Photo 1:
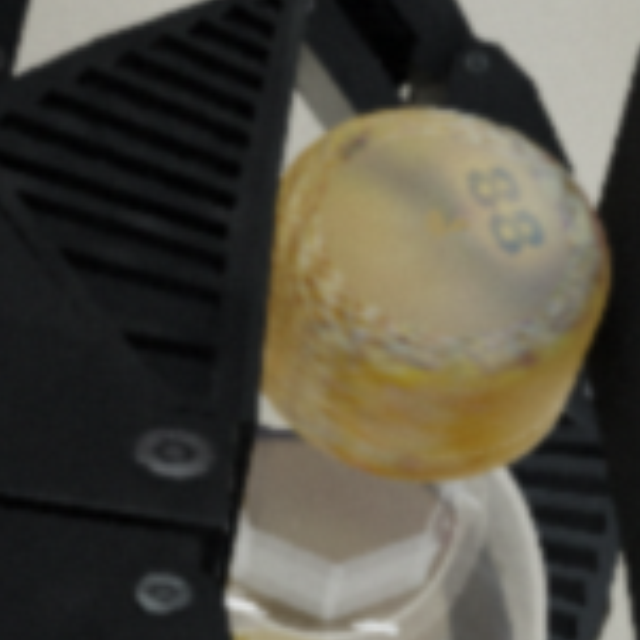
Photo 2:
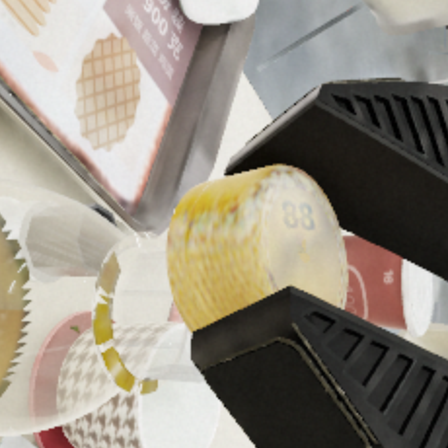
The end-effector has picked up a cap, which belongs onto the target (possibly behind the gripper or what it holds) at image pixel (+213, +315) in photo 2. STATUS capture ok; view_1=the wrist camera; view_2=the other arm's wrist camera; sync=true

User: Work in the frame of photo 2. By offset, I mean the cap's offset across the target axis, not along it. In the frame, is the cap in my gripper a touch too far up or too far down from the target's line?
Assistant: up
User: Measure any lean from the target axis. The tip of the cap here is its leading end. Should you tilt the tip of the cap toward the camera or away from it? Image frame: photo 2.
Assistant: toward
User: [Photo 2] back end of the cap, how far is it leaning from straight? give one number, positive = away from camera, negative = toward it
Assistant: -9°
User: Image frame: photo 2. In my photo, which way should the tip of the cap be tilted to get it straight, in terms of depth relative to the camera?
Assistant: Toward the camera
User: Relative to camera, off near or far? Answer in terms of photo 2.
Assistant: Near
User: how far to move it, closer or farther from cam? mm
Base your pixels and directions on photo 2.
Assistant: farther, 6.1 mm
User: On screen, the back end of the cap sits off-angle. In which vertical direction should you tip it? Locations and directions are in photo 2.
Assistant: Down
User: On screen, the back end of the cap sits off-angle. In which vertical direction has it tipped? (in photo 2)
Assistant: Up
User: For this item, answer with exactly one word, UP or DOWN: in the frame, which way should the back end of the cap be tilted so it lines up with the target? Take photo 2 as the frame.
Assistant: DOWN
